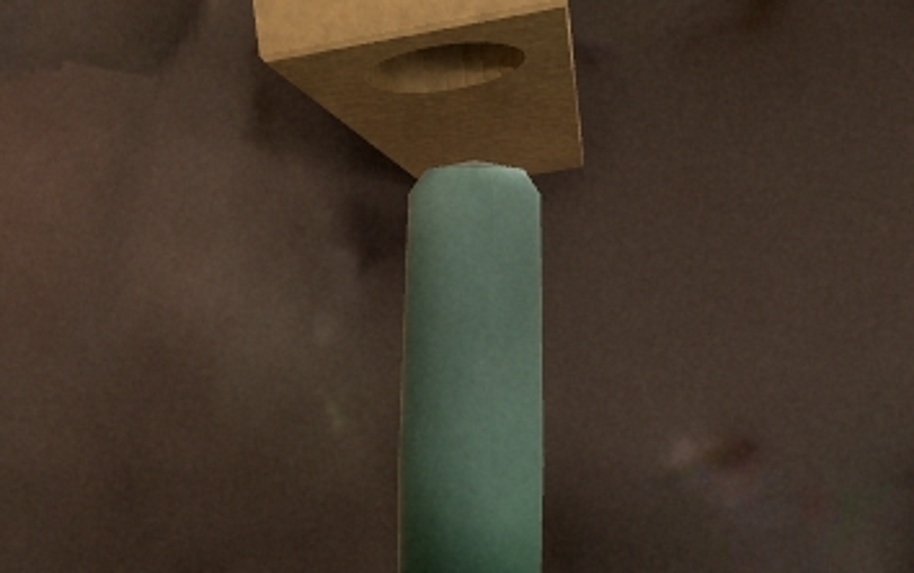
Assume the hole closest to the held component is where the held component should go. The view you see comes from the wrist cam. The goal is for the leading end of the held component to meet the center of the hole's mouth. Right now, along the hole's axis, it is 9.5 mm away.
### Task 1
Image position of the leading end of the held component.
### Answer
(474, 160)

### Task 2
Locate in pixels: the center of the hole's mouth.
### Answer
(444, 69)

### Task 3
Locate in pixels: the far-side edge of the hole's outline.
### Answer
(448, 90)

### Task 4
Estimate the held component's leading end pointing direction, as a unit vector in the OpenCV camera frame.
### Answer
[0.01, -0.99, -0.14]

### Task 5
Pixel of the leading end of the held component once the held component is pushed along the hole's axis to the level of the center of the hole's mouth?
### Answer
(464, 71)

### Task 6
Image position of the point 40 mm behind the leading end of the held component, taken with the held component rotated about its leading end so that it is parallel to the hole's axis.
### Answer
(519, 532)

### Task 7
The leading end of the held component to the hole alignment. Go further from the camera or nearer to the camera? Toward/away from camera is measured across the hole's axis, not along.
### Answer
Nearer

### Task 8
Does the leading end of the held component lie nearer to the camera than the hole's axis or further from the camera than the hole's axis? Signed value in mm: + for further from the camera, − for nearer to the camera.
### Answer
1.6

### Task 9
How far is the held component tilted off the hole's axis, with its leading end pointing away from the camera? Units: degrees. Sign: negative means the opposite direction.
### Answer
-6

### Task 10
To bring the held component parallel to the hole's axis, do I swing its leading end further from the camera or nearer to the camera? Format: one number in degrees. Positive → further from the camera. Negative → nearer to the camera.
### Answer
6

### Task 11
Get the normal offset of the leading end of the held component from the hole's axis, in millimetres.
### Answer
2.6 mm
